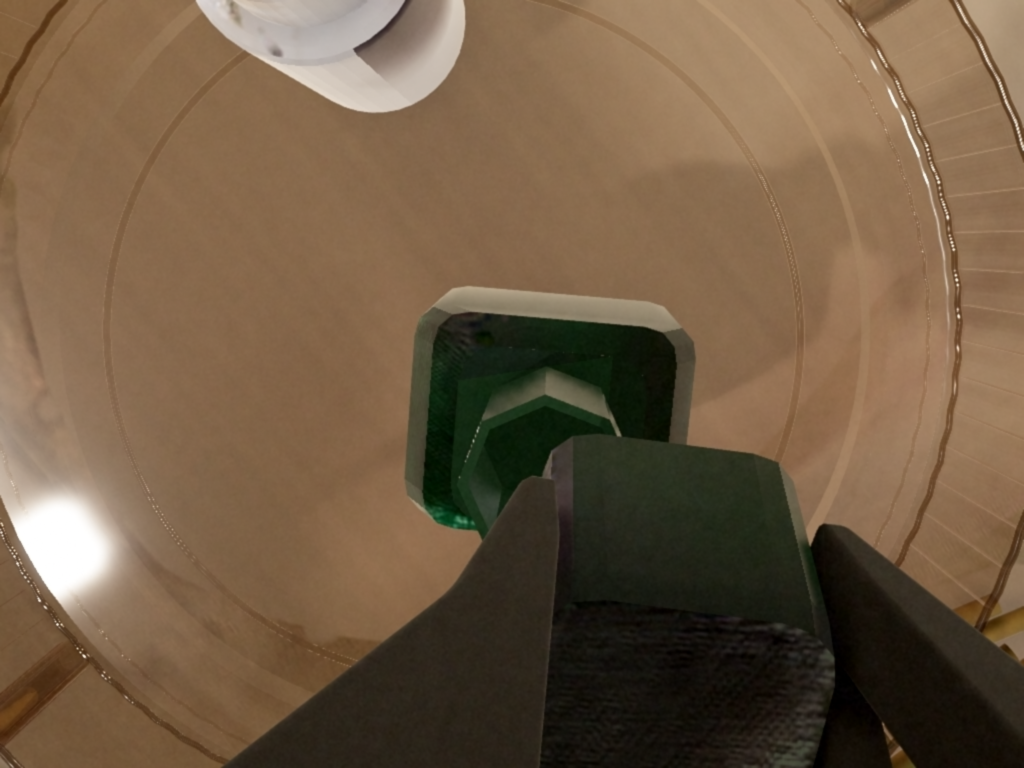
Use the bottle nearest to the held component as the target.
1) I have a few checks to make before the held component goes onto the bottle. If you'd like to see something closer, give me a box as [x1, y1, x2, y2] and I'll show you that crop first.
[320, 168, 920, 768]
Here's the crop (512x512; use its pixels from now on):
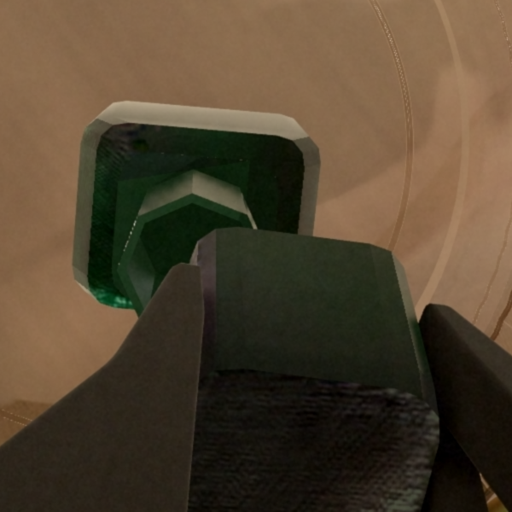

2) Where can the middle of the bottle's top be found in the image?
(193, 269)

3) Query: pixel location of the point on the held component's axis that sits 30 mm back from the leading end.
(298, 463)

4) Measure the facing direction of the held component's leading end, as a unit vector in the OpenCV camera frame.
[0.08, -0.39, 0.92]

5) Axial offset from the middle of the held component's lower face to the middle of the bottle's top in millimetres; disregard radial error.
Unclear from nearly end-on: probably 1 to 16 mm. A side view would settle it.

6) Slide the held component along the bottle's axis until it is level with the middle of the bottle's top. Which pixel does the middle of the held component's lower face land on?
(280, 302)

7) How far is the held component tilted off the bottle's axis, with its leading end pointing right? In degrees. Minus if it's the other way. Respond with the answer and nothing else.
+3

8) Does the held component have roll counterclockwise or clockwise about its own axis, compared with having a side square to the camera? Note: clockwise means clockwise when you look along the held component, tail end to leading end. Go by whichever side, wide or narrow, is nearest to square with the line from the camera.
clockwise

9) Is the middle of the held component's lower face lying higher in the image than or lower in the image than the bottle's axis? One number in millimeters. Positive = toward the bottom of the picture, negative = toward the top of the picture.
+5.2

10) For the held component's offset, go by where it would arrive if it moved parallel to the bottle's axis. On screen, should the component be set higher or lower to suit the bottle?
higher

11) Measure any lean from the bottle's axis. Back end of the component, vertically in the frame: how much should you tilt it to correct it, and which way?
15°, up

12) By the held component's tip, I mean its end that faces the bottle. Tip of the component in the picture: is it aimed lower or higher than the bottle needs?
higher

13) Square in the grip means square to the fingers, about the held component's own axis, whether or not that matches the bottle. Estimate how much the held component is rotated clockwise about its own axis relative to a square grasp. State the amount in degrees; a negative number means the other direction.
-3
